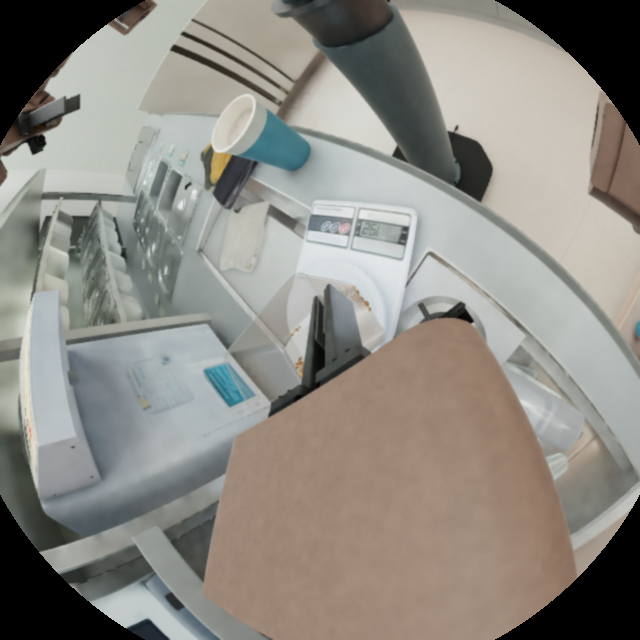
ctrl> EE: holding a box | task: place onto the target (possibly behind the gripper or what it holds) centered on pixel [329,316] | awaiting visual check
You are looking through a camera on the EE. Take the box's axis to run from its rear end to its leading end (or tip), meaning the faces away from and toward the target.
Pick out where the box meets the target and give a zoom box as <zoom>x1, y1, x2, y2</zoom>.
<zoom>230, 230, 470, 470</zoom>
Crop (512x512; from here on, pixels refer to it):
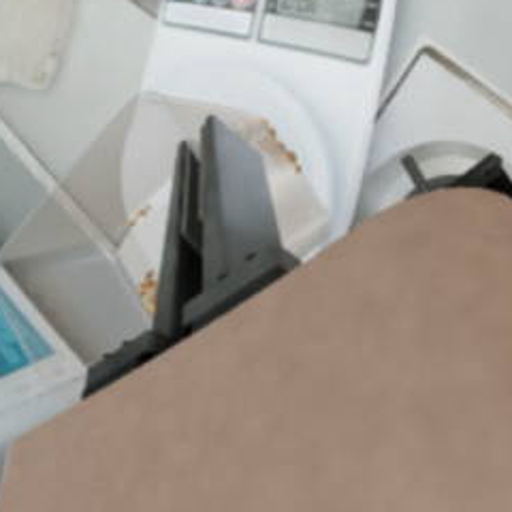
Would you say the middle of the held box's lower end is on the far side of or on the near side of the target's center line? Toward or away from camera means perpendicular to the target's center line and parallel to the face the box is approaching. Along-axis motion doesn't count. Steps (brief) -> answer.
Leading end at (205, 237), target at (212, 185)
Gap along the axis ≈ 36.0 mm
Pushed straight on, it lands at (239, 225)
Its miss has a component of 16.1 px to the near side
Scale that way ≈ 1.5 px/mm
Offset = 16.1 / 1.5 = 10.7 mm
Final answer: Near side
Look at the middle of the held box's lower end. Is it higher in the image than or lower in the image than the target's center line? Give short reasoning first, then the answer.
Leading end at (205, 237), target at (212, 185)
Gap along the axis ≈ 36.0 mm
Pushed straight on, it lands at (239, 225)
Its miss has a component of 45.7 px toward the bottom of the picture
Scale that way ≈ 1.76 px/mm
Offset = 45.7 / 1.76 = 26.0 mm
Final answer: Lower
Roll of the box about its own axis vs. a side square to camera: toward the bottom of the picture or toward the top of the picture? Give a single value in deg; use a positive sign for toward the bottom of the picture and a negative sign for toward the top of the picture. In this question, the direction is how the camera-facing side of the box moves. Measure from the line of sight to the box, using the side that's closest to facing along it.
-15
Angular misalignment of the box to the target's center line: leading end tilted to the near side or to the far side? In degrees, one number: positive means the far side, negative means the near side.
0
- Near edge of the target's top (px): (323, 153)
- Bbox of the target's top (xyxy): [120, 63, 327, 303]
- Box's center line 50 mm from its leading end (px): (143, 259)
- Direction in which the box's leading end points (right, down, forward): [0.55, -0.12, 0.83]
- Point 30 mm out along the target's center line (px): (182, 191)
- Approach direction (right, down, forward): [0.56, -0.11, 0.82]
